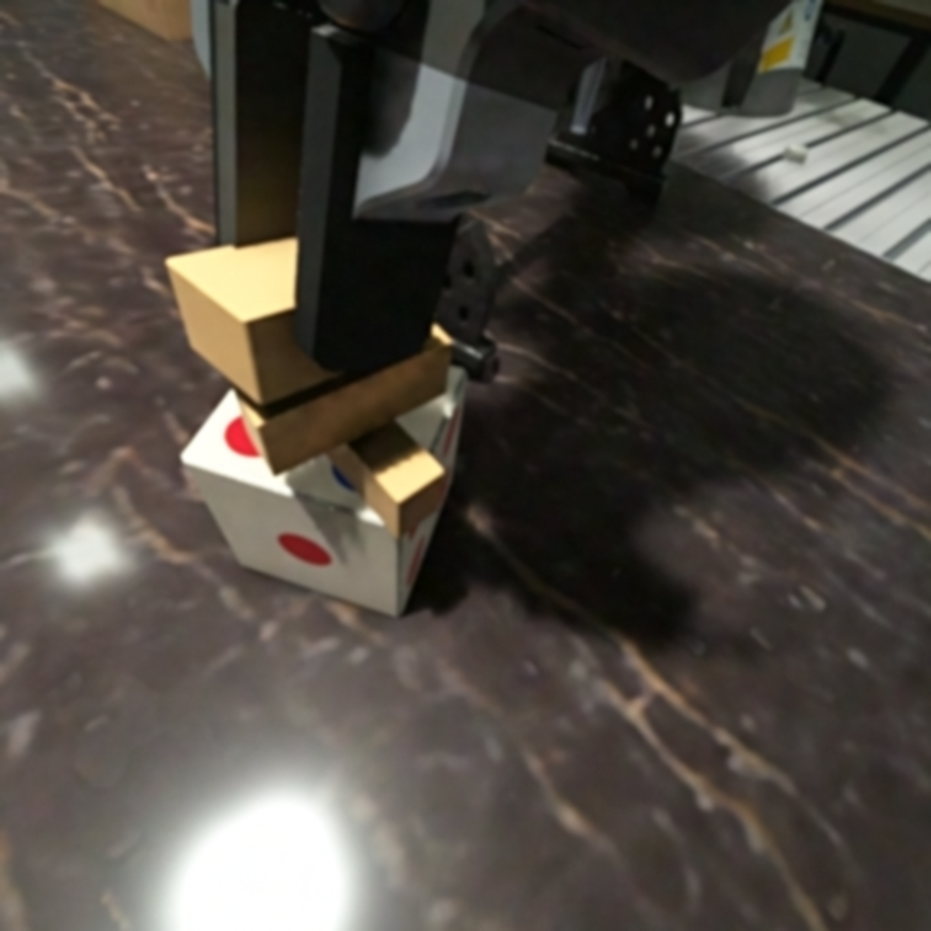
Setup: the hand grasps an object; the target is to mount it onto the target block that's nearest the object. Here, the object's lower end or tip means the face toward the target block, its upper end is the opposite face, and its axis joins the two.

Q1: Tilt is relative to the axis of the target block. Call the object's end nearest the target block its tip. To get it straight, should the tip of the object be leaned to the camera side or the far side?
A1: Lean it 2.9° to the far side.

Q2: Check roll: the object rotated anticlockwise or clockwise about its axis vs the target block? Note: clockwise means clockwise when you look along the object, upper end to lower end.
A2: Anticlockwise

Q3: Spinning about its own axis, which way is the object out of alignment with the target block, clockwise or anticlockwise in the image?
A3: It's out anticlockwise.

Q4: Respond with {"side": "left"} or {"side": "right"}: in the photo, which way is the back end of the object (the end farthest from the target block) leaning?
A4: {"side": "right"}

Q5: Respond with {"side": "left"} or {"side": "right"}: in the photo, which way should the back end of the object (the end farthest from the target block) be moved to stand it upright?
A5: {"side": "left"}

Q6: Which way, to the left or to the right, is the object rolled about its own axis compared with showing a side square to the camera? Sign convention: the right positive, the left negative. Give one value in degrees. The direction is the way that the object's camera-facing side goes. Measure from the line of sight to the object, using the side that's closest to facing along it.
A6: 30.9

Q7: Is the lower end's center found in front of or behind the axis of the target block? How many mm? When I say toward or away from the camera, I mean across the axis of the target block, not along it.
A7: In front, 2.0 mm

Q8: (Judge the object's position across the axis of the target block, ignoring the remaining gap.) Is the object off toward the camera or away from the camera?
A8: toward the camera

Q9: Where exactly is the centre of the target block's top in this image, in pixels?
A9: [348, 358]

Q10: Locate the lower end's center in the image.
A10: [321, 342]

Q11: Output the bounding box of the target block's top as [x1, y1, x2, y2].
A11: [223, 306, 456, 426]

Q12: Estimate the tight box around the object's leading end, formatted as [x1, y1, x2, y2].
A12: [194, 295, 429, 405]

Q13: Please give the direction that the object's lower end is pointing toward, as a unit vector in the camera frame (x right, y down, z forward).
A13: [-0.17, 0.65, 0.74]

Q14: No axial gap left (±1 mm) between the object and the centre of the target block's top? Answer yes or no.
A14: No

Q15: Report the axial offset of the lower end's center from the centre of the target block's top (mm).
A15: 5.8 mm

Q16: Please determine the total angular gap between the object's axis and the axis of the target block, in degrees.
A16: 4.9 degrees
